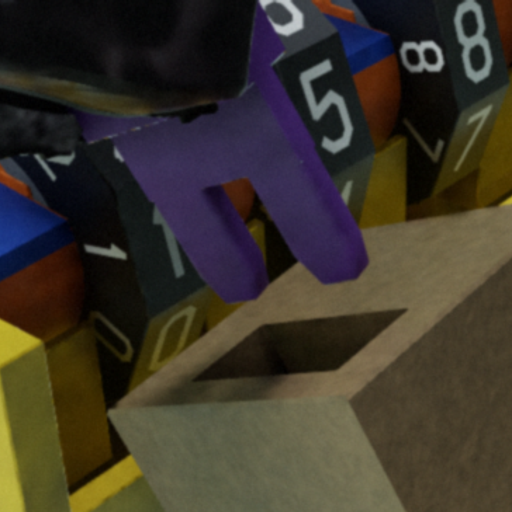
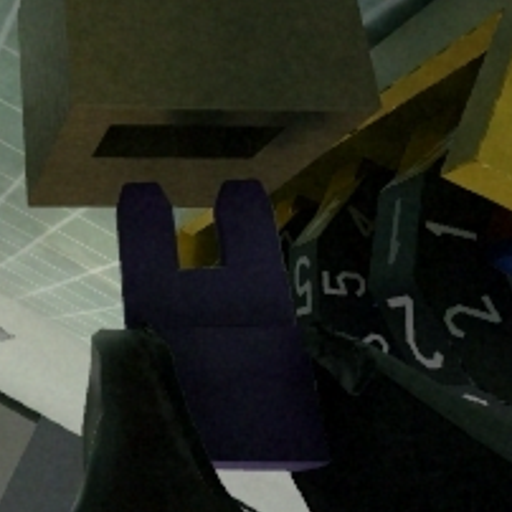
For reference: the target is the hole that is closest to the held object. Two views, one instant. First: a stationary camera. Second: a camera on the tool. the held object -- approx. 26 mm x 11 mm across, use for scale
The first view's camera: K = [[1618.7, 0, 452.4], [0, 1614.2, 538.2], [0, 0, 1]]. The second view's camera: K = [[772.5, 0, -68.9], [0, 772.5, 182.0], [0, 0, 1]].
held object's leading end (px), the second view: [189, 183]
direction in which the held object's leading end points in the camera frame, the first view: [0.44, 0.74, 0.51]

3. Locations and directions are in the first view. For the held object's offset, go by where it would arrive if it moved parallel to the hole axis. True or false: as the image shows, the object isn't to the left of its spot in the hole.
True

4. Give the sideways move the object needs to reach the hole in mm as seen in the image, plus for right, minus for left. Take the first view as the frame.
-3.5 mm
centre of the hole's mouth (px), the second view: [184, 142]
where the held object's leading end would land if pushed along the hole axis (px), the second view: [185, 156]
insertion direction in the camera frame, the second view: [-0.01, -0.94, 0.35]
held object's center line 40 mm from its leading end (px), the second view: [220, 417]

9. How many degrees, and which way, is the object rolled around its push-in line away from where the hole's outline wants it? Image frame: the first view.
9° counterclockwise.

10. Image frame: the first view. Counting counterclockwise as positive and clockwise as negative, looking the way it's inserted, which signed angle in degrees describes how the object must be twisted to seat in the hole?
-9°
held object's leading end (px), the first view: [297, 286]
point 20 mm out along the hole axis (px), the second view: [199, 256]
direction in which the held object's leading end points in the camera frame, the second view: [0.03, -0.90, 0.44]

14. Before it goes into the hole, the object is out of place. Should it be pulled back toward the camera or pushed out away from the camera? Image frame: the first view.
Pulled back

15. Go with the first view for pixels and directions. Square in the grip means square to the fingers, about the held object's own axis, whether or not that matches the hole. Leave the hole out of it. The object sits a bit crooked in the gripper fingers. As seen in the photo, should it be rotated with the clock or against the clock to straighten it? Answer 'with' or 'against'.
with

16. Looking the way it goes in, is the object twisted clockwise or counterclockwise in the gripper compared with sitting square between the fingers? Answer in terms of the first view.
It's twisted counterclockwise in the gripper.

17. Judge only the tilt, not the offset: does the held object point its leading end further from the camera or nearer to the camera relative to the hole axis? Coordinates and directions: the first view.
further
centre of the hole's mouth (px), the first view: [296, 346]
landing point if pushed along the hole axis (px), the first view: [315, 322]
